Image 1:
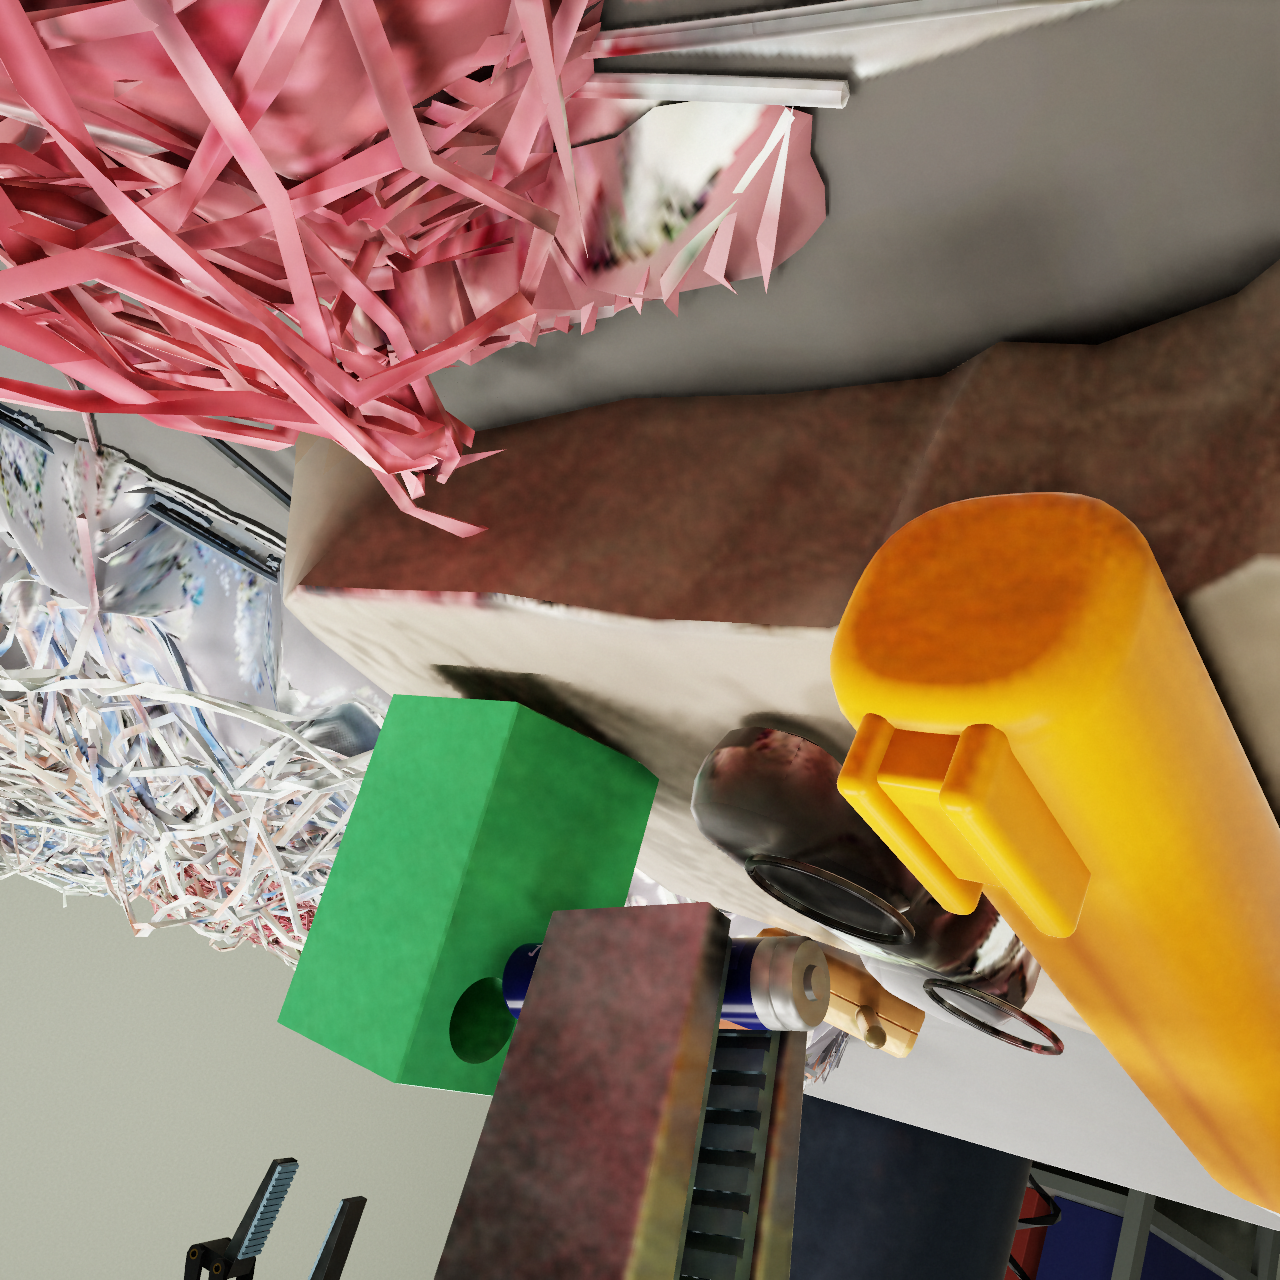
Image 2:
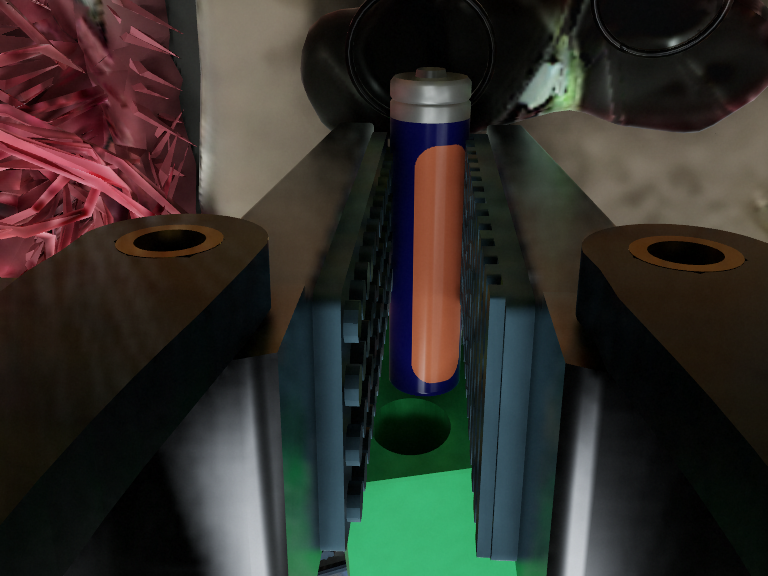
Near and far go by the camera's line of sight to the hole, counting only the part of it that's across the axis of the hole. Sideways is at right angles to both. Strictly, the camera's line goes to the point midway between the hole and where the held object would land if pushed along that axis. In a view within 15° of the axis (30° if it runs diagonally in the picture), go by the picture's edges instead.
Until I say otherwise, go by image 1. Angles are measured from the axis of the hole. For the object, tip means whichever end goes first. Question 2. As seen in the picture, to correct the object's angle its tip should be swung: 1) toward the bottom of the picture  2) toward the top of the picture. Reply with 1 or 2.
2
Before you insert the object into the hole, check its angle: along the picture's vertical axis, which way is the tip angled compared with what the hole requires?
Down
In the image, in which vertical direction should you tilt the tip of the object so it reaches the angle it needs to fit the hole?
Up
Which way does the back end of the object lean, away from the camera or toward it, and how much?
Away from the camera, 2 degrees.
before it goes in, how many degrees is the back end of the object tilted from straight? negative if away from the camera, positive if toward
-2°
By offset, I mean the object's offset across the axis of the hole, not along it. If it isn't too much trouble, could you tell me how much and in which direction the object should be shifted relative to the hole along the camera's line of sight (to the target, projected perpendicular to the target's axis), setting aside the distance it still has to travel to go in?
2.5 mm toward the camera
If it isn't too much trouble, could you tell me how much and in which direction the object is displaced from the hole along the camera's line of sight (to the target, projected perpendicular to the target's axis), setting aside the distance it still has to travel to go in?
2.5 mm away from the camera
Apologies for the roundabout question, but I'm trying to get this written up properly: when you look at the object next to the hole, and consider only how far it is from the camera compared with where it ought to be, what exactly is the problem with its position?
It's too far from the camera
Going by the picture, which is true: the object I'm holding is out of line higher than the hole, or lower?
higher
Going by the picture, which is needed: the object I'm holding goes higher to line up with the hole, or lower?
lower
